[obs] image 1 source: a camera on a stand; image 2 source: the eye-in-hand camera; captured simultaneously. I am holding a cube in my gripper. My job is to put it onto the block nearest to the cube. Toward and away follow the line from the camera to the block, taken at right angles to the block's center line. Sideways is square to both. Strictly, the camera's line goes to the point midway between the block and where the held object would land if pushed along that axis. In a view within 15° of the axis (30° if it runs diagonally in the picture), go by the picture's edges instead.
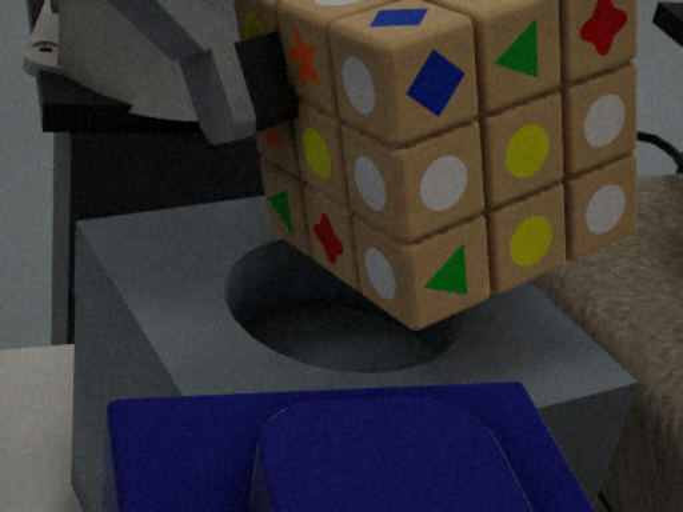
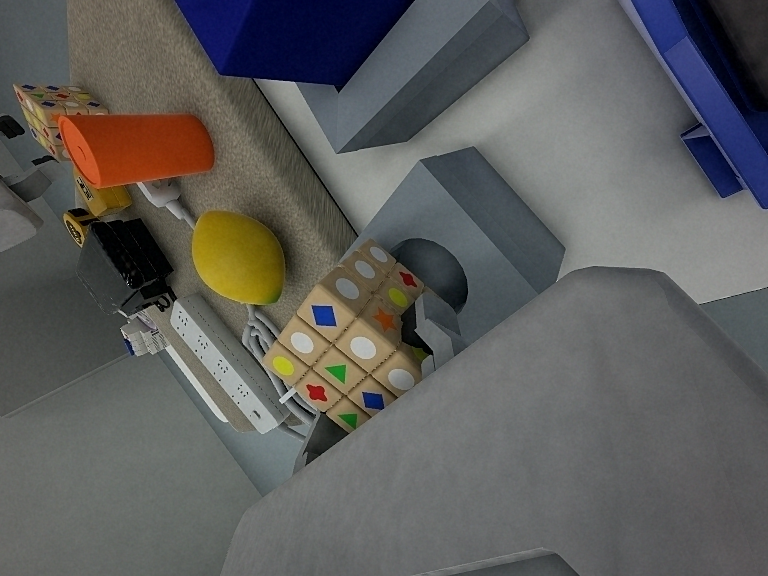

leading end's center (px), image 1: [446, 233]
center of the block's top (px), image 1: [344, 298]
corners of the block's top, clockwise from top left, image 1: [75, 220], [416, 174], [640, 383], [235, 486]
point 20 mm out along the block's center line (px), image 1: [358, 219]
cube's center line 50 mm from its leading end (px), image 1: [428, 8]
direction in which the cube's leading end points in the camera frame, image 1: [0.11, 0.87, 0.48]
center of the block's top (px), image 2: [422, 283]
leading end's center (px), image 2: [381, 304]
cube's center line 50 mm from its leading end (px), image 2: [345, 361]
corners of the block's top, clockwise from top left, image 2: [419, 159], [550, 308], [424, 370], [334, 265]
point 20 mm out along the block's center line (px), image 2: [405, 299]
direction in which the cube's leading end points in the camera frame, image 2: [0.30, -0.44, 0.85]
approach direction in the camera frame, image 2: [0.53, -0.43, 0.73]
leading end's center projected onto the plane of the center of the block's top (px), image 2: [396, 291]
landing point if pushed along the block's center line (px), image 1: [432, 298]
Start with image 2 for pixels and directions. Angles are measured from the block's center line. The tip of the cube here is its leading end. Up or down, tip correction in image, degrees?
Down 10°
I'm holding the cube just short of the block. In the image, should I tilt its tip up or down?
Down
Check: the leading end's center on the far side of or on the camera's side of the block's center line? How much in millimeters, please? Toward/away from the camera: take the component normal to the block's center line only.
far side, 19.1 mm
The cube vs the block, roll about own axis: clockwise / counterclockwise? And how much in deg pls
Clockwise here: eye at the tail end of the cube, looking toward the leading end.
counterclockwise, 4 deg
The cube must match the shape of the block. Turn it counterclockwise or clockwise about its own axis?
clockwise
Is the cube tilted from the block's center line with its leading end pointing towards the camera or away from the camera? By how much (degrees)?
away, 11 deg
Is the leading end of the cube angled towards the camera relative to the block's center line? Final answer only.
no
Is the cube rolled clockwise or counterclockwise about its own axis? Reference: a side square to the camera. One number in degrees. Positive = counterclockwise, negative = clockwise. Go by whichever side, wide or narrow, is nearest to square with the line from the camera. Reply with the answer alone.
-9
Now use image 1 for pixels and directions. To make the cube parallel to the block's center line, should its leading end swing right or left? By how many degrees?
left, 15 deg
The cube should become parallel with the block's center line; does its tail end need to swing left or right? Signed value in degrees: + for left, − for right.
-15
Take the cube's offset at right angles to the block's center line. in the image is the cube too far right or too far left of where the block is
too far right
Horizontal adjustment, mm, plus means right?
-19.1 mm
